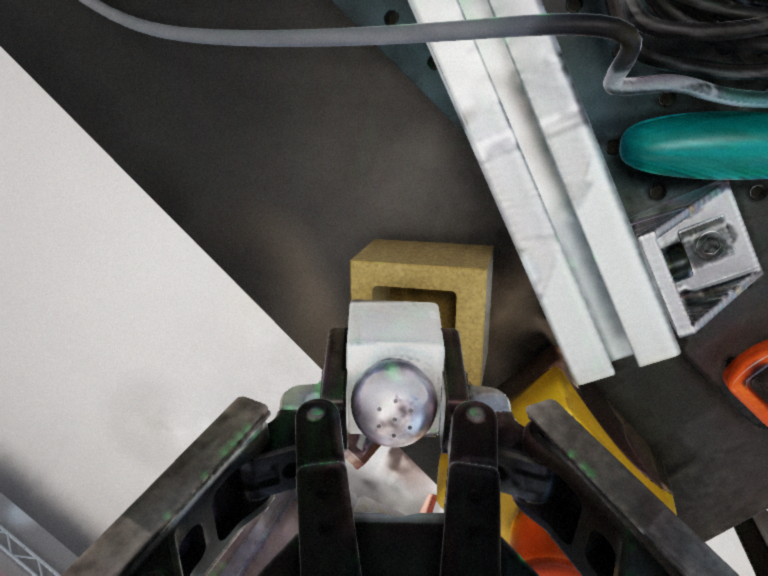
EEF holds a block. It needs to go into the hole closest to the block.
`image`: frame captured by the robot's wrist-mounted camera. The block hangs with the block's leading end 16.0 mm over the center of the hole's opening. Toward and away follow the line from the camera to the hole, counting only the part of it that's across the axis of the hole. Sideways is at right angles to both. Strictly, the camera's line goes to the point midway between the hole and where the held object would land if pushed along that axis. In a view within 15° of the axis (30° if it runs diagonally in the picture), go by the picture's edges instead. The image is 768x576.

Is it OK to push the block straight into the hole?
No. Tilt the block's back end 8° left and 13° away from the camera, pivoting on its leading end. Shift the block 4.5 mm right and 2.9 mm toward the camera. Then push it straight in.
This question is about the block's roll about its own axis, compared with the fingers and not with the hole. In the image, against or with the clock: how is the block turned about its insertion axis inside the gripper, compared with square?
with the clock
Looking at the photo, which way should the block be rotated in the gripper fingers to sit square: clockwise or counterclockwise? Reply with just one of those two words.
counterclockwise
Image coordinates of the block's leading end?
[392, 342]
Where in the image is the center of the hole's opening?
[413, 328]
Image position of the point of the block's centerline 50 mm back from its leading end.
[393, 383]
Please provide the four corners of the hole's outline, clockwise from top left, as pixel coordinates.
[372, 285], [456, 291], [453, 371], [372, 362]
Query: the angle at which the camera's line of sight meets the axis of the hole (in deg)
24°
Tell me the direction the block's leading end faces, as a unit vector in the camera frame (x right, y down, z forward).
[0.01, -0.16, 0.99]
